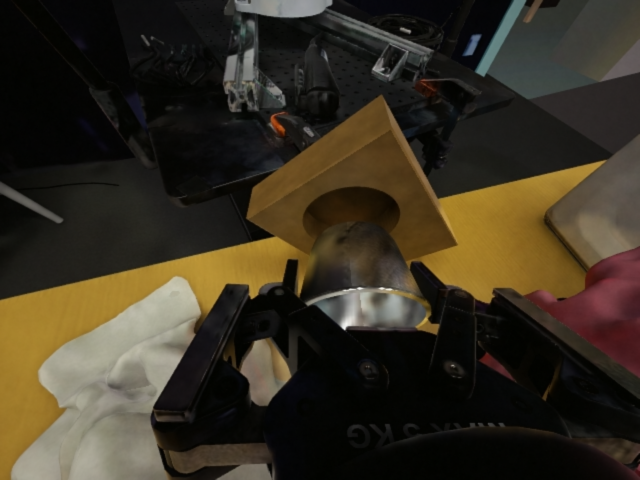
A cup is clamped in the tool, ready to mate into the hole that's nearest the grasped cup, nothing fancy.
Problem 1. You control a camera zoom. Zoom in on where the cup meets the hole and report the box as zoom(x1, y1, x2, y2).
zoom(230, 150, 460, 380)
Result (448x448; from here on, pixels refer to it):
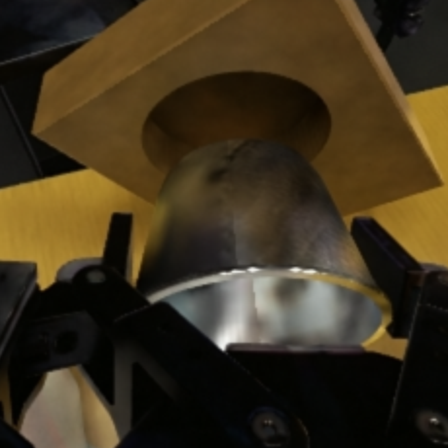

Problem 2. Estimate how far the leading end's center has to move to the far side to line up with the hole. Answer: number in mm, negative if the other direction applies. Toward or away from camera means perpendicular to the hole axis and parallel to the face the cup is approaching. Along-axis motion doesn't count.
-16.1

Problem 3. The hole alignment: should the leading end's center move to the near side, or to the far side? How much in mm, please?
near side, 16.1 mm

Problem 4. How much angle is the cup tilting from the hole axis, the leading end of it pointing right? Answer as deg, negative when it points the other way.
0

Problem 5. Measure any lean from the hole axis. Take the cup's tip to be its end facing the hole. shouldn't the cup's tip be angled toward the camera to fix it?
yes

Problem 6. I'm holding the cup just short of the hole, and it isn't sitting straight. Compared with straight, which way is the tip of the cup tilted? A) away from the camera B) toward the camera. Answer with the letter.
A
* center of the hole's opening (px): (234,140)
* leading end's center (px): (237,187)
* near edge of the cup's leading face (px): (232,136)
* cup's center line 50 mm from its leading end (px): (251,313)
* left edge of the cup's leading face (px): (164,194)
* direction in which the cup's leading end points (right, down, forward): [0.00, -0.78, 0.63]
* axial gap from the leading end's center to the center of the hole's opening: 10.1 mm
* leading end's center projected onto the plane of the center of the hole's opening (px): (235,165)
